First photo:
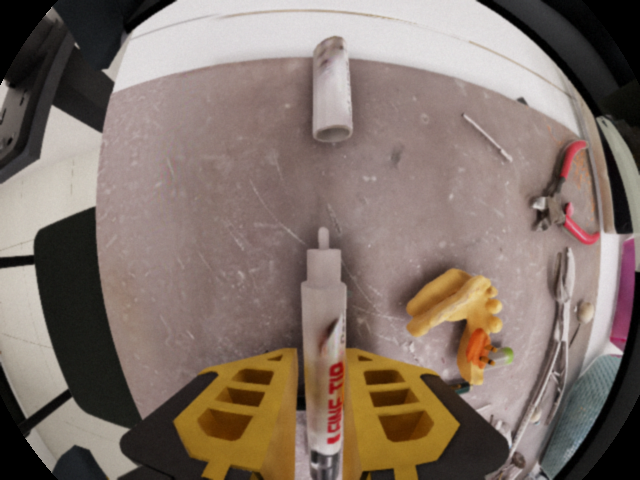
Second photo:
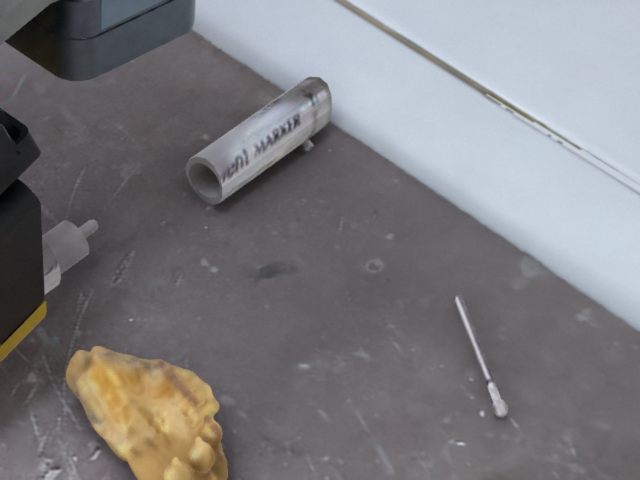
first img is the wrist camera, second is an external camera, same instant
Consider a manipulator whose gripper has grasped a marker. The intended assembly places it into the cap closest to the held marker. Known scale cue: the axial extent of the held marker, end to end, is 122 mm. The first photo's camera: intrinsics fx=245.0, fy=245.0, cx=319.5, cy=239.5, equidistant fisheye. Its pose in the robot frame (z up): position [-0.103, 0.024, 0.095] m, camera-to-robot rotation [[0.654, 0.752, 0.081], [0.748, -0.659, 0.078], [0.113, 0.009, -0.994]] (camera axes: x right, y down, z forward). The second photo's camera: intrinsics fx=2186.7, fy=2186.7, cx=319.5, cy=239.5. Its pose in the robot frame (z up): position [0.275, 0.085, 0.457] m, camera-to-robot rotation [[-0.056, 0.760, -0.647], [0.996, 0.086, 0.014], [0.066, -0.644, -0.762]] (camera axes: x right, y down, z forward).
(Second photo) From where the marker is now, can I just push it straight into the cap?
Not yet. Move the marker 7.3 mm down in the image and 3.4 mm away from the camera. Then push it straight in.
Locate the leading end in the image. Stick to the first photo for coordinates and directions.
(323, 226)
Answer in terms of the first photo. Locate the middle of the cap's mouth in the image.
(332, 134)
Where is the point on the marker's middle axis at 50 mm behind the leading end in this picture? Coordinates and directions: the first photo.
(324, 365)
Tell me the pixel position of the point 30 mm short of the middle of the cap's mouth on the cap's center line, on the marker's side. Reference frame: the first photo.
(333, 212)
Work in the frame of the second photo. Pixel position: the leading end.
(96, 222)
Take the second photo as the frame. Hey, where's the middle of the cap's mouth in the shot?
(204, 180)
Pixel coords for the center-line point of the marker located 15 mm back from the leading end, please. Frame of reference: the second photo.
(54, 253)
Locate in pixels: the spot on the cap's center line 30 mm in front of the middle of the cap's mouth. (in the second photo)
(122, 237)
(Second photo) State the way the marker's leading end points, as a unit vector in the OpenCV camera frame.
[0.69, -0.54, 0.49]
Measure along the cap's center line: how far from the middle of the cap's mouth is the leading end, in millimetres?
35.3 mm
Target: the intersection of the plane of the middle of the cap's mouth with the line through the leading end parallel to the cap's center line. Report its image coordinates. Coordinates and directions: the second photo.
(193, 155)
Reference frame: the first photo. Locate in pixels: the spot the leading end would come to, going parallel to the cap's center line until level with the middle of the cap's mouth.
(323, 126)
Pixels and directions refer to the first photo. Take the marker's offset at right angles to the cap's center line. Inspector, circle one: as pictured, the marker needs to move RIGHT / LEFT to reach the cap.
Right
